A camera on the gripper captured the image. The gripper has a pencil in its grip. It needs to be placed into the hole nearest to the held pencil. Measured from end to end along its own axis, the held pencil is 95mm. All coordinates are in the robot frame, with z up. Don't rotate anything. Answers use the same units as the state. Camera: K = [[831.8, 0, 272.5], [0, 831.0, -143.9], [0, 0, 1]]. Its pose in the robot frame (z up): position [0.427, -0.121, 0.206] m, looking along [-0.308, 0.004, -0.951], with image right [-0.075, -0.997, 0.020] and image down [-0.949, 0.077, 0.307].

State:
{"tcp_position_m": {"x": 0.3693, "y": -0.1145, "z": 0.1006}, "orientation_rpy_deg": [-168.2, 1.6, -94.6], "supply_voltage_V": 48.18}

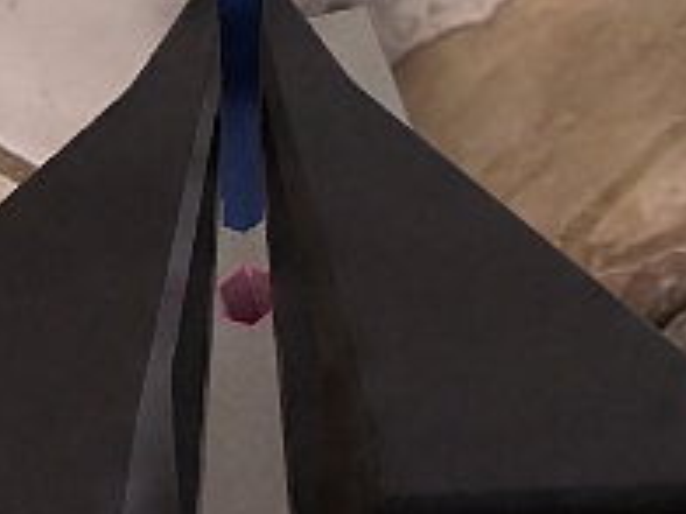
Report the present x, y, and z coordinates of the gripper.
{"x": 0.3693, "y": -0.1145, "z": 0.1006}

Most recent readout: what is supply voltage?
48.18 V

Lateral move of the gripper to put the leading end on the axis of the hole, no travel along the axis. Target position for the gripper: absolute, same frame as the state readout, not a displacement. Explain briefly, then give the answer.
Now at {"x": 0.3693, "y": -0.1145, "z": 0.1006}
Move by {"x": 0.0013, "y": 0.0047, "z": -0.0067}
x: 0.3693 + 0.0013 = 0.3706
y: -0.1145 + 0.0047 = -0.1098
z: 0.1006 - 0.0067 = 0.0939
Answer: {"x": 0.3706, "y": -0.1098, "z": 0.0939}
